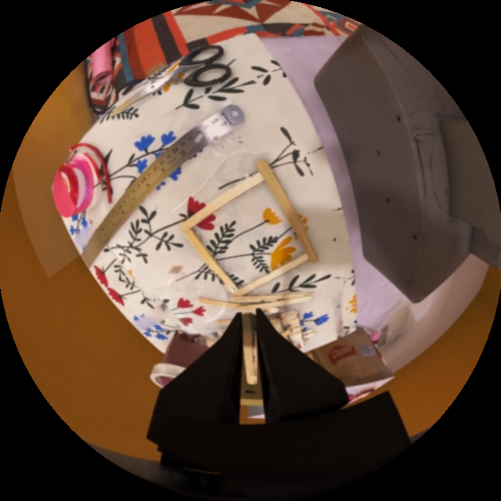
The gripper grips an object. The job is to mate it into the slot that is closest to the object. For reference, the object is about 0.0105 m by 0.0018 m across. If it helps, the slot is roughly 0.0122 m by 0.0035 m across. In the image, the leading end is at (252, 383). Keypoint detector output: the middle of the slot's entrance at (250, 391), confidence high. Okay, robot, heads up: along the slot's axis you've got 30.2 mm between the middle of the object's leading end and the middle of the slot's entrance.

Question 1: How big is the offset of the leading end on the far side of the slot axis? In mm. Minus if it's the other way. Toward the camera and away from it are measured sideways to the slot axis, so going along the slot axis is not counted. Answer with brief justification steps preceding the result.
Leading end at (252, 383), slot at (250, 391)
Gap along the axis ≈ 30.2 mm
Pushed straight in, it lands at (248, 392)
Its miss has a component of 0.5 px towards the camera
Scale that way ≈ 0.68 px/mm
Offset = 0.5 / 0.68 = 0.7 mm
=> -0.7

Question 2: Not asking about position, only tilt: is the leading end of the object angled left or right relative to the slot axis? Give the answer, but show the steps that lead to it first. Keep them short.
Leading end at (252, 383)
50 mm back along its center line: (251, 365)
If it were straight, that would be at (259, 363)
The difference has a component of 7.1 px left
At about 1.1 px/mm, that's 7.1 / 1.1 = 6.5 mm
Its rear end leans asin(6.5 / 50) = 7° that way, so its leading end points right
=> right

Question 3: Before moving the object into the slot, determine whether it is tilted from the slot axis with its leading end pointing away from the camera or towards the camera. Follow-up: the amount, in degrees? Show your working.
Leading end at (252, 383)
50 mm back along its center line: (251, 365)
If it were straight, that would be at (259, 363)
The difference has a component of 3.6 px towards the camera
At about 0.91 px/mm, that's 3.6 / 0.91 = 4.0 mm
Its rear end leans asin(4.0 / 50) = 5° that way, so its leading end points away from the camera
=> away, 5 degrees
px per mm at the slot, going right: 0.8
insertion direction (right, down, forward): [-0.12, 0.91, 0.40]
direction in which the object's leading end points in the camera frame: [0.02, 0.90, 0.43]
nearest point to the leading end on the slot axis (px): (253, 383)
